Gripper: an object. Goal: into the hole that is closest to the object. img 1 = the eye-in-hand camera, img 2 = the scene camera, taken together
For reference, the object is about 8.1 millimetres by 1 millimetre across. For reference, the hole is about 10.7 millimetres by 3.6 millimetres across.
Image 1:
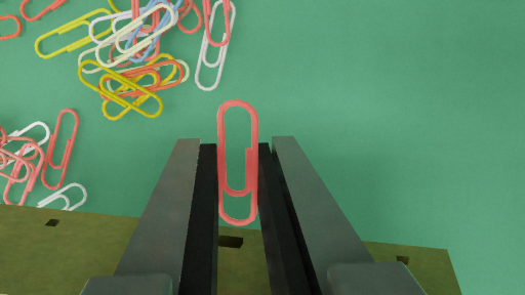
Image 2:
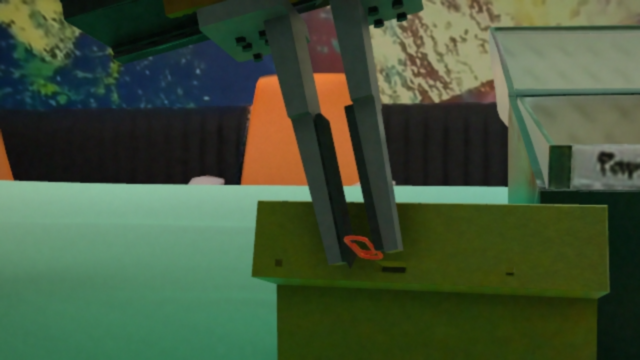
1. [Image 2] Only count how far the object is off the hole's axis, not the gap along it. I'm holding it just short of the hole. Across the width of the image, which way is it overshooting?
To the left.
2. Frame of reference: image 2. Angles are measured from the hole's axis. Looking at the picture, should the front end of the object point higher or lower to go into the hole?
higher
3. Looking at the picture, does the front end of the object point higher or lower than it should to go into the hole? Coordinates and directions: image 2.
lower
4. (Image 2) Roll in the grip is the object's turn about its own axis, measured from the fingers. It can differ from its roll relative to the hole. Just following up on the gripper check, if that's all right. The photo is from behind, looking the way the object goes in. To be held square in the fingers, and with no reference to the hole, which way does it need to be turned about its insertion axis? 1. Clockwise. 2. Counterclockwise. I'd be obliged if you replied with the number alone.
2
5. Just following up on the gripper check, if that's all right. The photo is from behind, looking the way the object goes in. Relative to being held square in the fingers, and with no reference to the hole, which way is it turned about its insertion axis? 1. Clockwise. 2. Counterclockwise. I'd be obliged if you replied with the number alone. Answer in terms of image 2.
1
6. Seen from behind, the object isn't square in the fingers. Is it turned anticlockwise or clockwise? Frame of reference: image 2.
clockwise
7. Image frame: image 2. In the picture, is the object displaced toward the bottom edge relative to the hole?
No
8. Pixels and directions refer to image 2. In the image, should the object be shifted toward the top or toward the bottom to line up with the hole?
Toward the bottom
